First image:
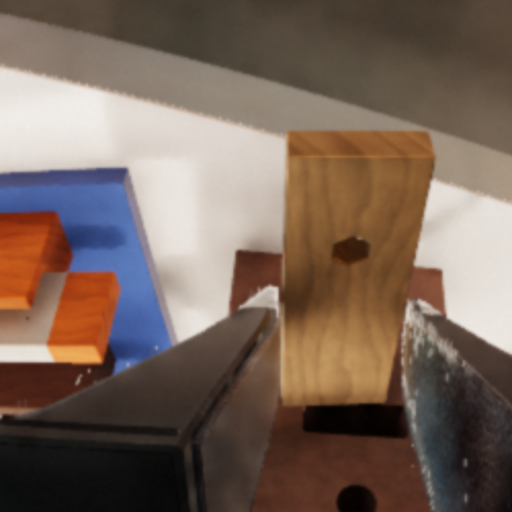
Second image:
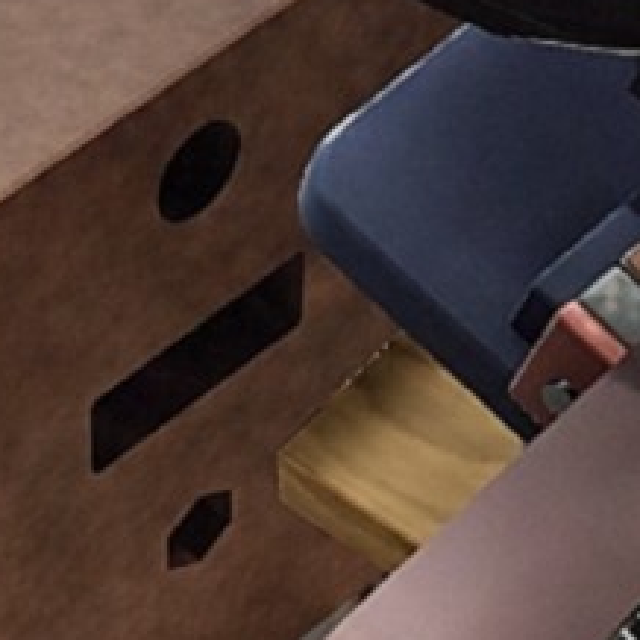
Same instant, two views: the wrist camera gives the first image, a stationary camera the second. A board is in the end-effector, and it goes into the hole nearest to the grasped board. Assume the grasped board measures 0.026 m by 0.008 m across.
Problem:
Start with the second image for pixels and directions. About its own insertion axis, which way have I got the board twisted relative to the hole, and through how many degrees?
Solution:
Counterclockwise, through 5 degrees.
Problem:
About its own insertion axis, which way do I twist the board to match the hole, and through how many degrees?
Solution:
Clockwise, through 5 degrees.
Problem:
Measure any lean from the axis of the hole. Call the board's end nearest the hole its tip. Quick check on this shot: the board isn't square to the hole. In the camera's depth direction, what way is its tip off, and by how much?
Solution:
Toward the camera, 2°
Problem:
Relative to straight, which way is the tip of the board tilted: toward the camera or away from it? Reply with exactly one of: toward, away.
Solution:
toward
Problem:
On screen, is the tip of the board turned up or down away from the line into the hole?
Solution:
down
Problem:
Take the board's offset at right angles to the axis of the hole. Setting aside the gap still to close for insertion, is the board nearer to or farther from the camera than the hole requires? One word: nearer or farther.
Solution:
farther
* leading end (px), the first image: (333,392)
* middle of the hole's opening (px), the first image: (355,418)
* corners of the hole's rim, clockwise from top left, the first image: (303,398), (406,406), (408,438), (302,432)
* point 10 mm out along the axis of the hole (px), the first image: (361,399)
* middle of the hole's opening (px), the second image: (199,361)
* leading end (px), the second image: (364,388)
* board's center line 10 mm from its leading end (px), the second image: (448,441)
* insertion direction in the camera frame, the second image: [-0.68, -0.55, 0.48]
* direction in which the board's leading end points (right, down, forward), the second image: [-0.73, -0.52, 0.44]
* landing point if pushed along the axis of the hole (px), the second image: (257,311)
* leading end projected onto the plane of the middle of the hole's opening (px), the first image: (326,420)
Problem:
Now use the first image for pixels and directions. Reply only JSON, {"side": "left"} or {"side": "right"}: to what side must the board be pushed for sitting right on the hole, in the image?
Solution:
{"side": "right"}
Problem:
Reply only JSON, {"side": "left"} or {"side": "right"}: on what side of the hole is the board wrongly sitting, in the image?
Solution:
{"side": "left"}
